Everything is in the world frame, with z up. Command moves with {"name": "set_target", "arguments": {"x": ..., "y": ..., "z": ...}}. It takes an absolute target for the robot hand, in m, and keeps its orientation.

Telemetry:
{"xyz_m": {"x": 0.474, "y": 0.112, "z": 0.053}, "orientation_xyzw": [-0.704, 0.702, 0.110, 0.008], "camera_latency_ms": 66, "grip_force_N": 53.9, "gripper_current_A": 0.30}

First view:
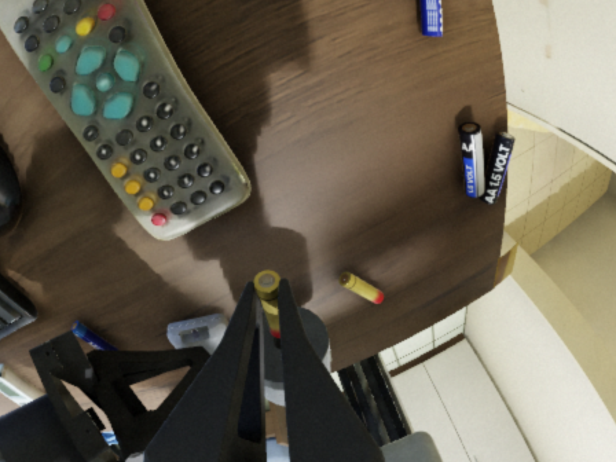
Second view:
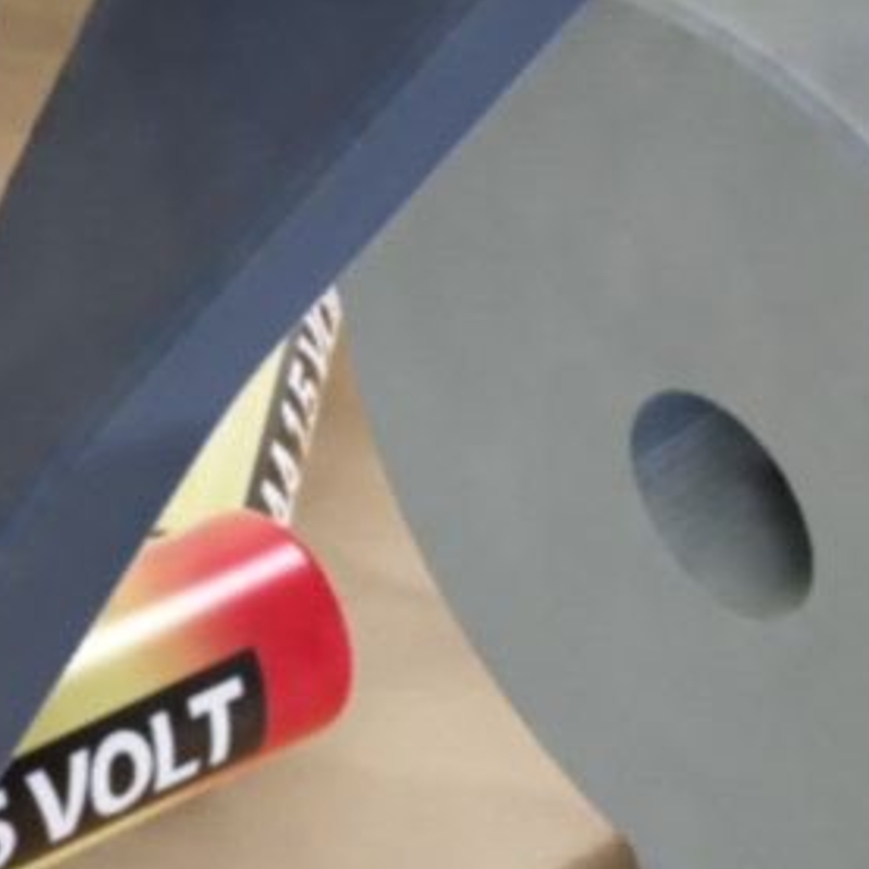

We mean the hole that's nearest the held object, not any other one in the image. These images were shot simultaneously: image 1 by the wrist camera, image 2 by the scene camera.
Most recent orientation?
[-0.704, 0.702, 0.110, 0.008]

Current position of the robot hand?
{"x": 0.474, "y": 0.112, "z": 0.053}

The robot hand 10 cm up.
{"name": "set_target", "arguments": {"x": 0.474, "y": 0.112, "z": 0.153}}
